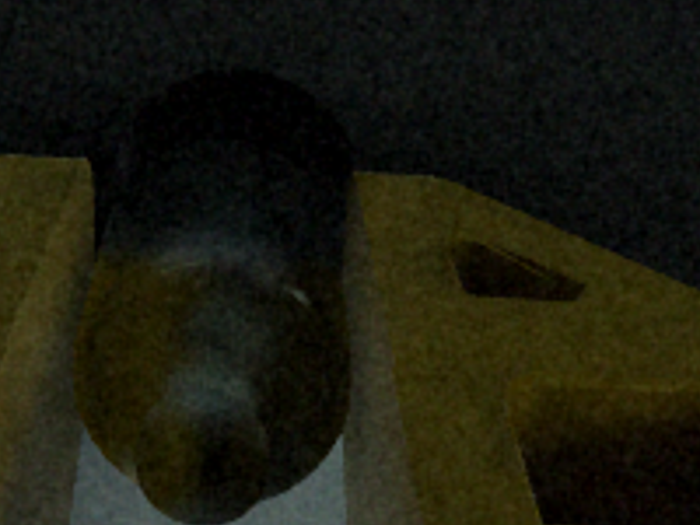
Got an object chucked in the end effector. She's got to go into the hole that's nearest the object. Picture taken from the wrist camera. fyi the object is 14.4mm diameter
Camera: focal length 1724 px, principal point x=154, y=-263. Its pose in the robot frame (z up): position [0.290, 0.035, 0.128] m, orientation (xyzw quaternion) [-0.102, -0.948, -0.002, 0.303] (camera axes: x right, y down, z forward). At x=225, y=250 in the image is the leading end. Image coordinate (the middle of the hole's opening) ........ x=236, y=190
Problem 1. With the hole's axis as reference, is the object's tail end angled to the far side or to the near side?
Far side

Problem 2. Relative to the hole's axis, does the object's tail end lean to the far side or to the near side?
Far side
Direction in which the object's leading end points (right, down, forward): [0.09, -0.16, 0.98]

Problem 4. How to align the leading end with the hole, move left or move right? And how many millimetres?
0 mm

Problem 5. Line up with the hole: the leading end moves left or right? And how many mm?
0 mm

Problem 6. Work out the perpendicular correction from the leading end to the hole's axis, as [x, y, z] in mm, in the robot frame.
[-0.8, -2.4, 0.7]
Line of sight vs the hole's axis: 19.4°

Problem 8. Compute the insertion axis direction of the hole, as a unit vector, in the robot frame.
[-0.64, 0.00, -0.76]

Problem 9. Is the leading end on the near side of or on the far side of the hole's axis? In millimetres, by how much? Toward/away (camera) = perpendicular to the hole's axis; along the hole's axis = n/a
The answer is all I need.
Far side, 3 mm

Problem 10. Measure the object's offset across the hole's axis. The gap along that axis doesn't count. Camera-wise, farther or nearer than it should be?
Farther

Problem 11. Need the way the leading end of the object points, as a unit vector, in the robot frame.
[-0.67, -0.08, -0.74]
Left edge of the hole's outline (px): x=112, y=178
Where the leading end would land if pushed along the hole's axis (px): x=227, y=231
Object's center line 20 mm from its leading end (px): x=203, y=440
